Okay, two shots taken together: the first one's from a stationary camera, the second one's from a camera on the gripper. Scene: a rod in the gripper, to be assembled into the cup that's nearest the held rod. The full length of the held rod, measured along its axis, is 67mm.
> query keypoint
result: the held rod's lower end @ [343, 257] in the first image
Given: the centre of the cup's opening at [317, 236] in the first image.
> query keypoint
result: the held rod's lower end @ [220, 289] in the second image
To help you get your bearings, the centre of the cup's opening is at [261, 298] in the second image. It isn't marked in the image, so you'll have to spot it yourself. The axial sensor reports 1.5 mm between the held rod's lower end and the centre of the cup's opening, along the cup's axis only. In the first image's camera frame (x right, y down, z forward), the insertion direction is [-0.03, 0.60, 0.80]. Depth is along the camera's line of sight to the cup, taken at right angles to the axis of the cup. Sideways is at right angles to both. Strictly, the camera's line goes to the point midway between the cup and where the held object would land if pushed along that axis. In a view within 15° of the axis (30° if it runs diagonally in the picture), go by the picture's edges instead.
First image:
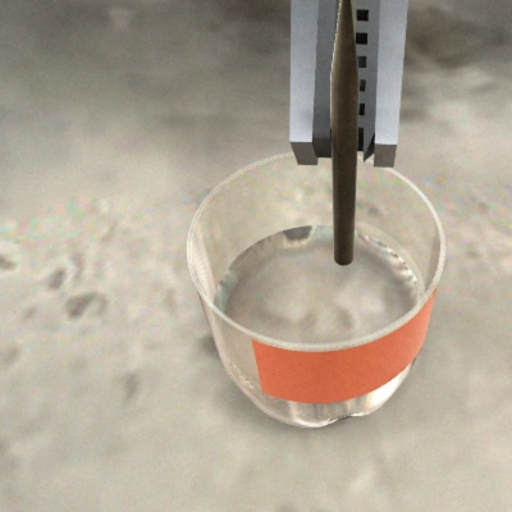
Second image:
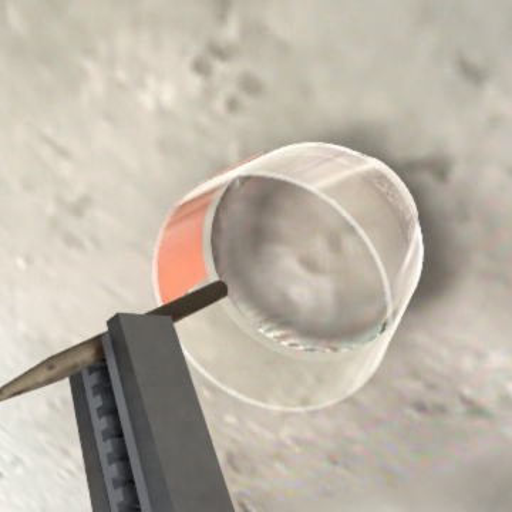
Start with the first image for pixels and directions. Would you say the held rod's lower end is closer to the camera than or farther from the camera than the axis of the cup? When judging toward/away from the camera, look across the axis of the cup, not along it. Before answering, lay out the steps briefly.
The first image: leading end at [343, 257], cup at [317, 236]
The second image: leading end at [220, 289], cup at [261, 298]
Let g be the gap along the axis, d the offset away from the first image's camera, and s the offset to the right in the first image
s ≈ 6.0 mm
In the first image it looks -4.9 mm out along the axis: 0.65 g + 0.76 d - 0.02 s = -4.9
In the second image it looks -8.0 mm across the axis (down is positive): 1.0 d - 0.08 s = -8.0
Solving: g = 1.4 mm, d = -7.5 mm
Answer: closer
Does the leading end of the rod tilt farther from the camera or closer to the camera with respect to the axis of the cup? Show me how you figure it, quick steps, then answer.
If it were straight, the rod would be seen about 39° from end-on
It's seen about 31° from end-on
Its rear end leans 39 - 31 = 8° closer to the camera, so its leading end points farther from the camera
Answer: farther
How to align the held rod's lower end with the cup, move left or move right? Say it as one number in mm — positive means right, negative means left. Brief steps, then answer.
Leading end at [343, 257], cup at [317, 236]
Gap along the axis ≈ 1.5 mm
Pushed straight in, it lands at [343, 262]
Its miss has a component of 26.5 px right
Scale that way ≈ 4.43 px/mm
Offset = 26.5 / 4.43 = 6.0 mm
Answer: -6.0
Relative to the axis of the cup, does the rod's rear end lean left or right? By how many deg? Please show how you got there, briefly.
Leading end at [343, 257]
50 mm back along its center line: [344, 86]
If it were straight, that would be at [349, 55]
The difference has a component of 5.5 px left
At about 6.6 px/mm, that's 5.5 / 6.6 = 0.8 mm
Its rear end leans asin(0.8 / 50) = 1° that way, so its leading end points right
Answer: left, 1 degree
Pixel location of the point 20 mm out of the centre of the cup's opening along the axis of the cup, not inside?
[315, 171]
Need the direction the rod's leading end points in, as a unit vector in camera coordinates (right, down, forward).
[-0.01, 0.48, 0.88]
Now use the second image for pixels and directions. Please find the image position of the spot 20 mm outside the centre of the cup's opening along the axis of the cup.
[220, 337]
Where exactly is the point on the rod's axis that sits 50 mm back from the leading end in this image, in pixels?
[59, 366]
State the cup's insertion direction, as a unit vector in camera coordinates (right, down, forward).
[0.45, -0.34, 0.83]
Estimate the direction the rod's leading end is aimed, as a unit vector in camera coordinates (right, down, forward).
[0.53, -0.22, 0.82]
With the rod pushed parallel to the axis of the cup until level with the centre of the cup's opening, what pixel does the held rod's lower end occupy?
[223, 286]
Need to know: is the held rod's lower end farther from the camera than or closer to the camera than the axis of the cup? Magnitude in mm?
farther, 5.7 mm
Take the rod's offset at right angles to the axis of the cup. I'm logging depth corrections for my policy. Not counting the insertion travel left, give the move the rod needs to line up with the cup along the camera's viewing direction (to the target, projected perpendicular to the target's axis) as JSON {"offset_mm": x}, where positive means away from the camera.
{"offset_mm": -5.7}
